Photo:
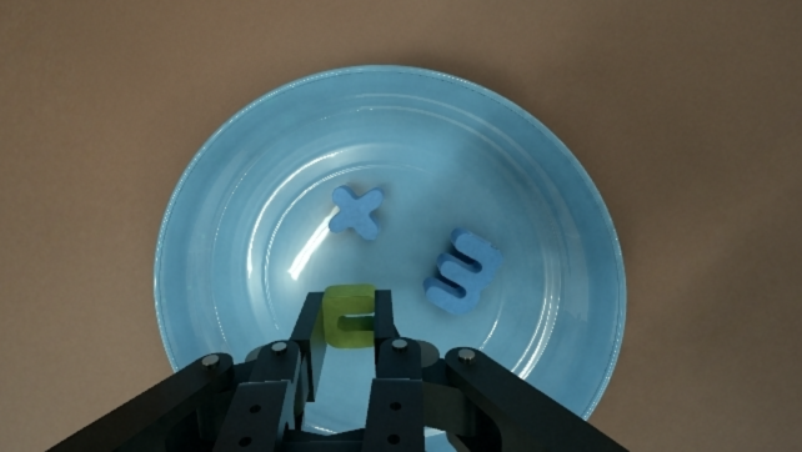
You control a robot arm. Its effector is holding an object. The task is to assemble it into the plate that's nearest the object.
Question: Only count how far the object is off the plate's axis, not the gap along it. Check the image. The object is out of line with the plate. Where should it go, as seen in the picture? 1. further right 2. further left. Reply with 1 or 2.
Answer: 1
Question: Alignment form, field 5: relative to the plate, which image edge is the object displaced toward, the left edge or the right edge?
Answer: Left edge
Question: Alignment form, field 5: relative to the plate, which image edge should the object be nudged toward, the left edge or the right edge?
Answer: Right edge
